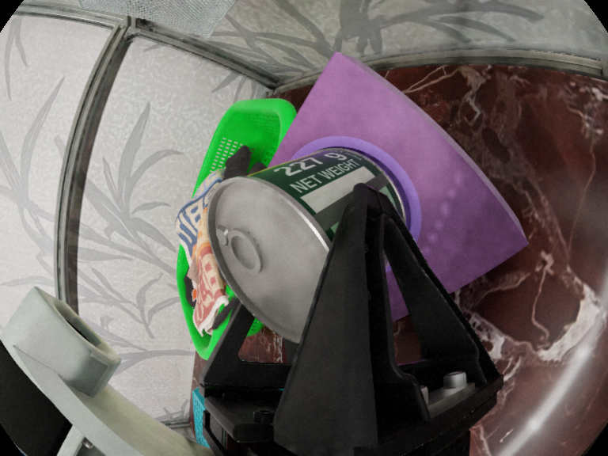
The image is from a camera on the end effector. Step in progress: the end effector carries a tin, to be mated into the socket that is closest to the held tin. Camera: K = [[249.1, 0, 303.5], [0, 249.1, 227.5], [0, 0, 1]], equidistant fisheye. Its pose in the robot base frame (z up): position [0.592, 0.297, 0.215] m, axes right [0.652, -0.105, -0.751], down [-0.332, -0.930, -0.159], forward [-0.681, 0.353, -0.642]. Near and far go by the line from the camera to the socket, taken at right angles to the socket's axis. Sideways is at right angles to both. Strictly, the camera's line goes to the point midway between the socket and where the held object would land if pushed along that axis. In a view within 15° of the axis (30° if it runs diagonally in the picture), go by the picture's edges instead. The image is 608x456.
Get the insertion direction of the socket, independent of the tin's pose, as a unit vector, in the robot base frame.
[0.00, 0.63, -0.78]
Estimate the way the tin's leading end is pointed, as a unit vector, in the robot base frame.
[0.07, 0.55, -0.83]
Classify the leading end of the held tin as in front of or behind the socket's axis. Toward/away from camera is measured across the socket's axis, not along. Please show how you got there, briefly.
Leading end at (341, 215), socket at (343, 213)
Gap along the axis ≈ 8.7 mm
Pushed straight in, it lands at (347, 209)
Its miss has a component of 5.8 px toward the viewer
Scale that way ≈ 1.42 px/mm
Offset = 5.8 / 1.42 = 4.1 mm
Answer: In front
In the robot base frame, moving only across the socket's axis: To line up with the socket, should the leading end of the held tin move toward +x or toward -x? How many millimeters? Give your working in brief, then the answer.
Move to the right ≈ 0.3 mm, along [0.29, -0.74, -0.60]
Move away from the viewer ≈ 4.1 mm, along [-0.96, -0.23, -0.18]
x: 0.3 × 0.29 + 4.1 × -0.96 = -3.8 mm
Answer: -x, 3.8 mm
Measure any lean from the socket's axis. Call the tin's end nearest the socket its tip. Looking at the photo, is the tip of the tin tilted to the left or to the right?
To the right.
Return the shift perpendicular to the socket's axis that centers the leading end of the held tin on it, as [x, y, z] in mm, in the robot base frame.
[-3.8, -1.2, -0.9]
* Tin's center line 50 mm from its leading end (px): (278, 260)
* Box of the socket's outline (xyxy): [287, 146, 410, 269]
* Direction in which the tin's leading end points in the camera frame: [0.61, -0.40, 0.68]
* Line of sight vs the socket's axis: 35°
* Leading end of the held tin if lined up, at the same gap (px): (337, 220)
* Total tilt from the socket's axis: 7°
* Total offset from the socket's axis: 4.1 mm
